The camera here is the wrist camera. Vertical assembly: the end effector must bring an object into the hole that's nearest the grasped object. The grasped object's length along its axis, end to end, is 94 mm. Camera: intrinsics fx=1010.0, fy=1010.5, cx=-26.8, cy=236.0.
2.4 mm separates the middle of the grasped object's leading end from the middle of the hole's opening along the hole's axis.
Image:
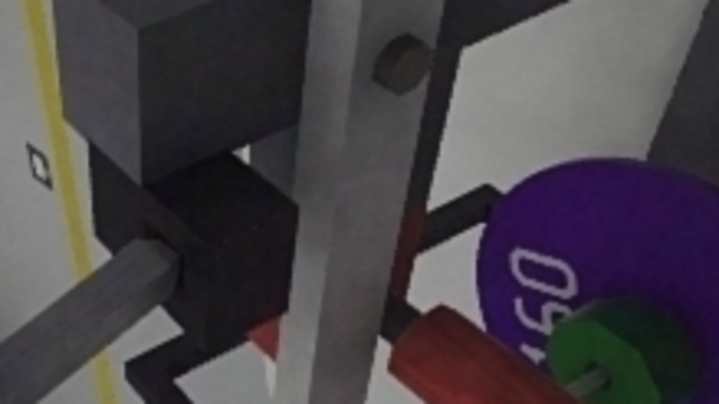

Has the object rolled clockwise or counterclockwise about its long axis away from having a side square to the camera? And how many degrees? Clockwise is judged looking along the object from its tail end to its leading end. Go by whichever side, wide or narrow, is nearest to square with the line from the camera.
Unclear from this view: somewhere between 21° counterclockwise and 53° counterclockwise. A closer look or another angle would help.
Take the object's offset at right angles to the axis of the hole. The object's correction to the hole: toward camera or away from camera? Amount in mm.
Away from camera, 9.3 mm.
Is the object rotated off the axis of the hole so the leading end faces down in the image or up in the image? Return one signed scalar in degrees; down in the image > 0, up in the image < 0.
-12
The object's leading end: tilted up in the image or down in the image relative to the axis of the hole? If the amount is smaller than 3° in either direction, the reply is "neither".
up
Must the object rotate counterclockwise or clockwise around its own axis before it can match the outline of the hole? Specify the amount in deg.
Hard to tell from this view: somewhere between 19° clockwise and 12° counterclockwise. I'd look again from closer, or from another side.
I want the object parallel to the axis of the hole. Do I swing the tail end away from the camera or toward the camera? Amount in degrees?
2° away
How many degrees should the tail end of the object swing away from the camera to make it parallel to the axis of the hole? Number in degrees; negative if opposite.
2
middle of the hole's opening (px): x=163, y=261
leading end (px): x=169, y=254
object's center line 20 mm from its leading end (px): x=88, y=318
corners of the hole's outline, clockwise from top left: x=144, y=220, x=182, y=256, x=181, y=302, x=145, y=265
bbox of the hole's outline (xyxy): [144, 220, 182, 302]
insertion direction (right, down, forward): [0.89, -0.39, 0.25]
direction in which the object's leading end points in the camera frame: [0.78, -0.56, 0.29]
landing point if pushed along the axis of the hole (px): x=180, y=249
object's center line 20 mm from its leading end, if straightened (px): x=75, y=298
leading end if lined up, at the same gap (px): x=152, y=266
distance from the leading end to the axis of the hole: 9.4 mm
